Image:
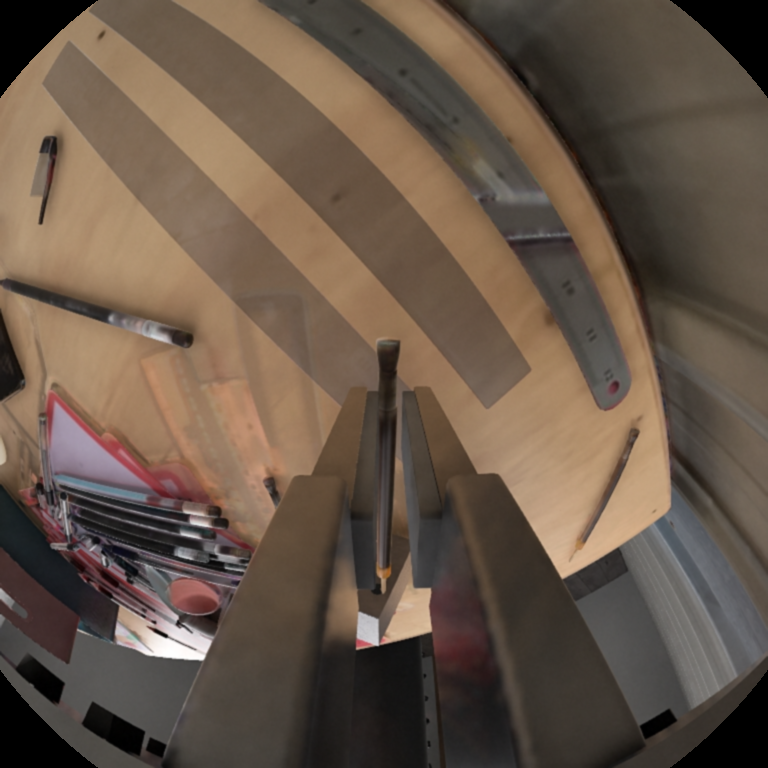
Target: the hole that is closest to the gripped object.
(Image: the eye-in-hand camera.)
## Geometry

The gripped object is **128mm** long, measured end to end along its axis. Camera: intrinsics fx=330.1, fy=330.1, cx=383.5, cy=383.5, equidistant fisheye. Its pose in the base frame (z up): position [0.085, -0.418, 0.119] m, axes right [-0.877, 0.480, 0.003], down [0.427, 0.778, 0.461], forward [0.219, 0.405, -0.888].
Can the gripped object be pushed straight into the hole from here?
No. Move the gripped object 3.0 mm left and 3.1 mm away from the camera. Then slide it straight in.
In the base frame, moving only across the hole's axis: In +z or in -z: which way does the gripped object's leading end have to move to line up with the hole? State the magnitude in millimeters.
-z, 3.1 mm
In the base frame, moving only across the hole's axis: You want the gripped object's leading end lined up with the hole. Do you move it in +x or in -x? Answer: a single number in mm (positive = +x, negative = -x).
+2.6
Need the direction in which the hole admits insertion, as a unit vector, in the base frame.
[0.49, 0.87, 0.00]
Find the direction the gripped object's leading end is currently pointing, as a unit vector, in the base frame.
[0.49, 0.87, 0.00]
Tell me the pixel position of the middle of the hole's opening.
(377, 589)
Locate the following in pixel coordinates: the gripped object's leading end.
(383, 592)
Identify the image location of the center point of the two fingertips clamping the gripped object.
(390, 420)
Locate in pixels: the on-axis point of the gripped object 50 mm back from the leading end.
(384, 536)
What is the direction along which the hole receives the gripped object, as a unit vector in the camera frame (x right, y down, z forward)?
[-0.01, 0.89, 0.46]
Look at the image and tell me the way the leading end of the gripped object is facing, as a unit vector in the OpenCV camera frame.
[-0.01, 0.89, 0.46]
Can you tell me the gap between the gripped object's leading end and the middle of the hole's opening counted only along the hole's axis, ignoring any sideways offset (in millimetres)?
1.7 mm
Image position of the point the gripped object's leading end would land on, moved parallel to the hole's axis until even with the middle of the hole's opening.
(383, 594)
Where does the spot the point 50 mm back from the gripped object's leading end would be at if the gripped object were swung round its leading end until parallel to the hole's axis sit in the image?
(384, 536)
